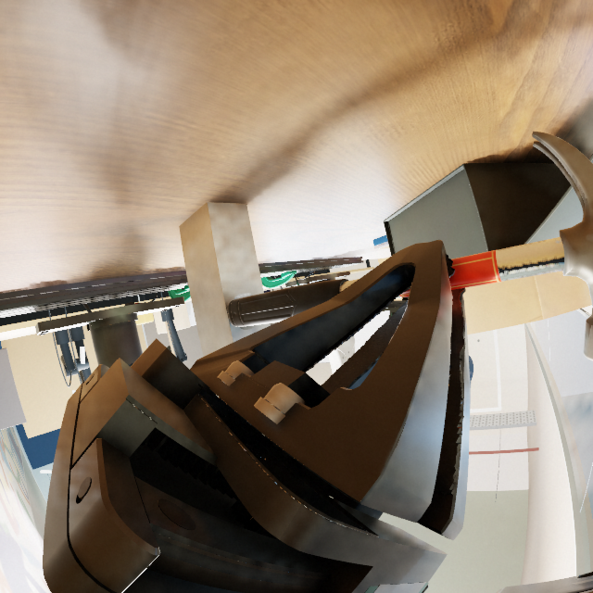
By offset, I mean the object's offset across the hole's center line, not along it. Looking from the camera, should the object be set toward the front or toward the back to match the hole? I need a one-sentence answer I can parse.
It should be set toward the back.
